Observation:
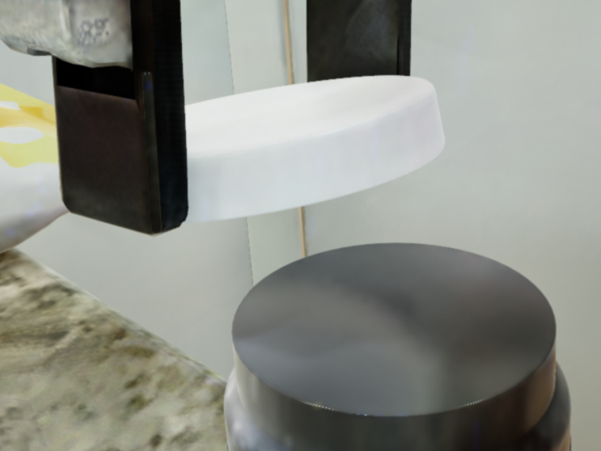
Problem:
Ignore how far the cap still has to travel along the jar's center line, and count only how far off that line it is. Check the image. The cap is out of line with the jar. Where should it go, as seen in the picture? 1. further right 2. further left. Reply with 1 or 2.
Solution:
1

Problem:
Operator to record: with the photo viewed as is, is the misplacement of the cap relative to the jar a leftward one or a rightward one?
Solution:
Leftward

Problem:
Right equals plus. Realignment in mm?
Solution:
20.7 mm

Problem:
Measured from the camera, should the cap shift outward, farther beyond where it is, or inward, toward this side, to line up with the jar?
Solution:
Inward

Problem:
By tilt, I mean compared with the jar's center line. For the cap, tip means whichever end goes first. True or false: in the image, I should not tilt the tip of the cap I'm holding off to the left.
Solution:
False

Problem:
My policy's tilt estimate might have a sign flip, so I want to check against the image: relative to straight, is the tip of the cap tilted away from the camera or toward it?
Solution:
The tip is tilted toward the camera.

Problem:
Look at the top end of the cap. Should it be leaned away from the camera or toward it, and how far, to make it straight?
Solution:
Toward the camera, 11 degrees
